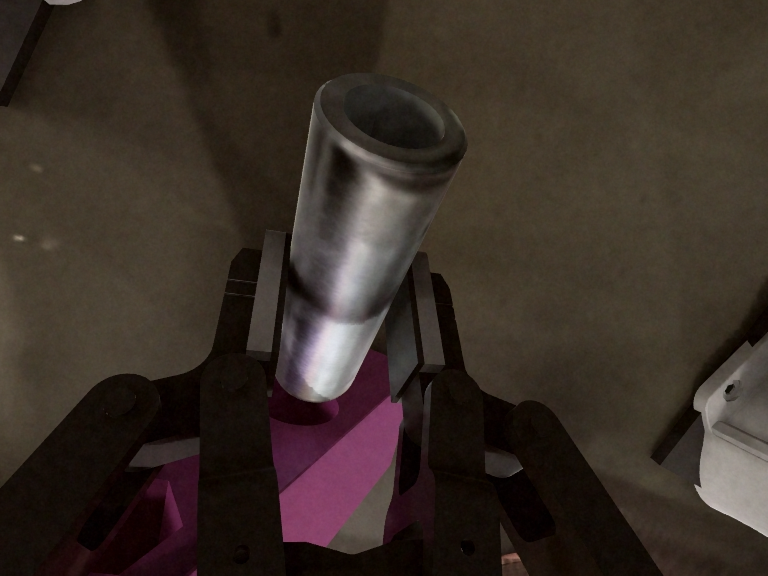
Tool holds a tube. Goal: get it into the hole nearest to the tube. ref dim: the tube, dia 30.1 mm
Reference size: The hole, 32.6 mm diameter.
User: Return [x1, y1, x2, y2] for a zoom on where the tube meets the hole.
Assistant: [90, 106, 560, 576]
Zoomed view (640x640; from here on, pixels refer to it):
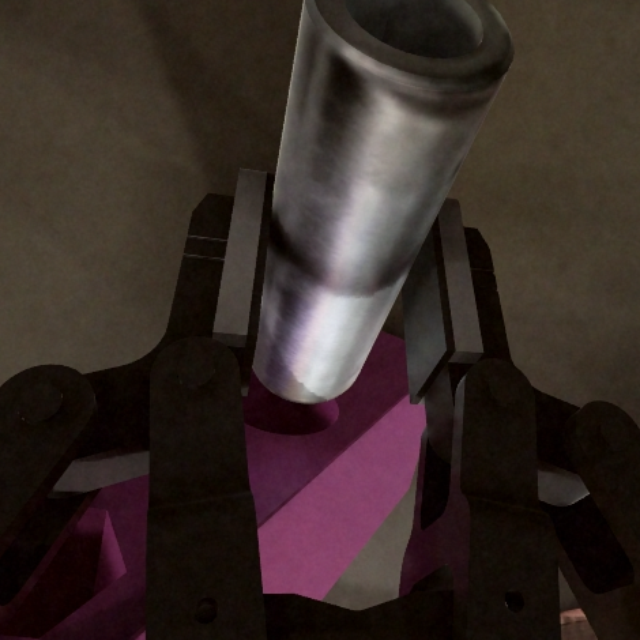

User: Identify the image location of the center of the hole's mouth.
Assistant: [282, 401]

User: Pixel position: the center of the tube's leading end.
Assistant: [306, 351]

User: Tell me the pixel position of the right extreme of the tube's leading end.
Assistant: [361, 363]

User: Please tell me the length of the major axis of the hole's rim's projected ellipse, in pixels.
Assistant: 117 px

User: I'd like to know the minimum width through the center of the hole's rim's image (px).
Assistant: 59 px

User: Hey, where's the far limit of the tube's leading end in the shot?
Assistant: [318, 304]

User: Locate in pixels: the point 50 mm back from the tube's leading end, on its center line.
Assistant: [343, 237]

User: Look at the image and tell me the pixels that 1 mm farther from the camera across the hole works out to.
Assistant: 1.8

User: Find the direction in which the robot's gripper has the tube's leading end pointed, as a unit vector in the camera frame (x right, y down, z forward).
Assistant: [-0.26, 0.59, 0.76]

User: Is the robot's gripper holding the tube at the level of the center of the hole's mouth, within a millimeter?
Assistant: no

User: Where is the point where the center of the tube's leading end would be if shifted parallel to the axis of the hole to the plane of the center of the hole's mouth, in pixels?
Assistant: [291, 415]

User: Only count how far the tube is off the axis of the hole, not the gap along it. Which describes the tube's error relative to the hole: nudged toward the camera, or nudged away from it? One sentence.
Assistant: It's nudged toward the camera.

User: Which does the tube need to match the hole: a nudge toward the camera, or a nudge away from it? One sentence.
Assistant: It needs a nudge away from the camera.

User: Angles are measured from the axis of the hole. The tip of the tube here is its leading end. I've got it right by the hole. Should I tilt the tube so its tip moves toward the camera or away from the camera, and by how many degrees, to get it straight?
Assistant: Tip toward the camera, 37°

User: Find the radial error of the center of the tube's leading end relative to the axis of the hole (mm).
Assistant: 7.1 mm
